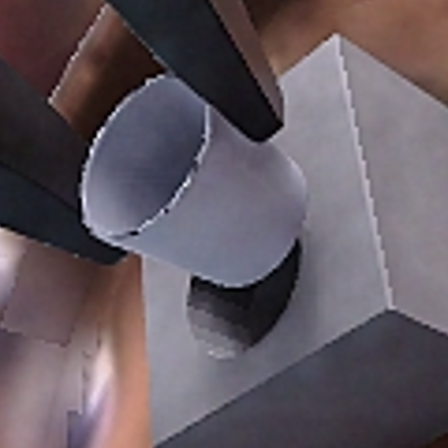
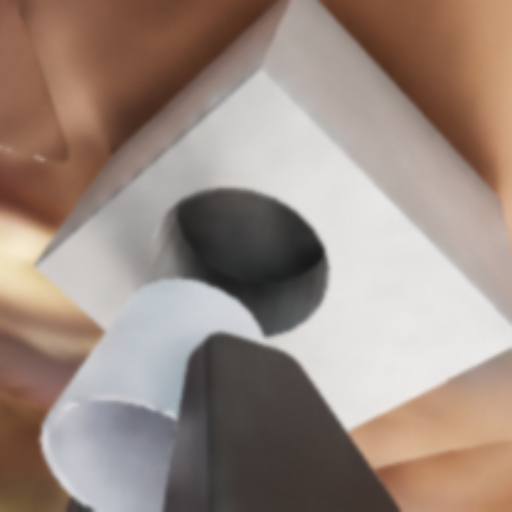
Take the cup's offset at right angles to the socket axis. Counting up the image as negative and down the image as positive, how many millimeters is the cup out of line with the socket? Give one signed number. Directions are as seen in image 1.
-7 mm

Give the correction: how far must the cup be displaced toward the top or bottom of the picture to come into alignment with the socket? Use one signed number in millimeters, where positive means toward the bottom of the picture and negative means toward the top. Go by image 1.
+7 mm

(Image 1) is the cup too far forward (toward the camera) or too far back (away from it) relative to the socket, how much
too far forward, 4 mm

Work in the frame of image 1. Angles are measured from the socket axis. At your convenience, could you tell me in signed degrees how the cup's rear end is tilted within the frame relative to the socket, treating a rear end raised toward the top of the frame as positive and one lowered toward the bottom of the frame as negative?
+4°

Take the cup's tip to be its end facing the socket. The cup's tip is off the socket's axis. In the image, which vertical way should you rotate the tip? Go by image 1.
Up

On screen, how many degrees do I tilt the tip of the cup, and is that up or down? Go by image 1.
4°, up

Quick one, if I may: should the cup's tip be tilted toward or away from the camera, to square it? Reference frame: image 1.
Toward

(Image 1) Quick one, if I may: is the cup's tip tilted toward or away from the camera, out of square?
Away
